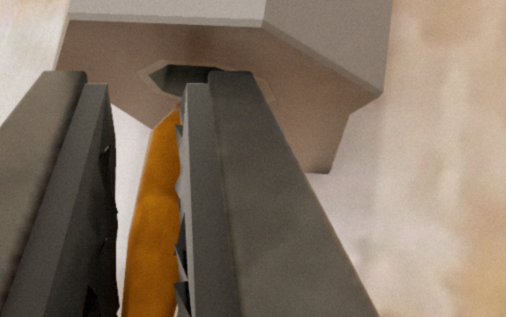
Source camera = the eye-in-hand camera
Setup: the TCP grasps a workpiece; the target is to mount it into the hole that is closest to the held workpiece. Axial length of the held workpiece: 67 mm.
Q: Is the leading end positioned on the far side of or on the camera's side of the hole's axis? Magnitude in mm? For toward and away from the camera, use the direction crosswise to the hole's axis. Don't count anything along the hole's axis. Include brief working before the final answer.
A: Leading end at [185, 97], hole at [206, 86]
Gap along the axis ≈ 0.4 mm
Pushed straight in, it lands at [186, 93]
Its miss has a component of 10.4 px away from the camera
Scale that way ≈ 2.93 px/mm
Offset = 10.4 / 2.93 = 3.5 mm
Answer: Far side, 3.5 mm
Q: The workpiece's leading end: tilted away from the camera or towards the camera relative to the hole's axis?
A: Away
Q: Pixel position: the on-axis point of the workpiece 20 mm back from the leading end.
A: [155, 271]
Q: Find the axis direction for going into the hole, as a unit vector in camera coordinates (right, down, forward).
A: [0.16, -0.95, 0.28]
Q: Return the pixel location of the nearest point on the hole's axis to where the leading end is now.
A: [205, 90]
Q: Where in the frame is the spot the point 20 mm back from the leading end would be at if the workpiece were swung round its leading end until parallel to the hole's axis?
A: [153, 277]
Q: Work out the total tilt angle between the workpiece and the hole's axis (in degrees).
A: 10°
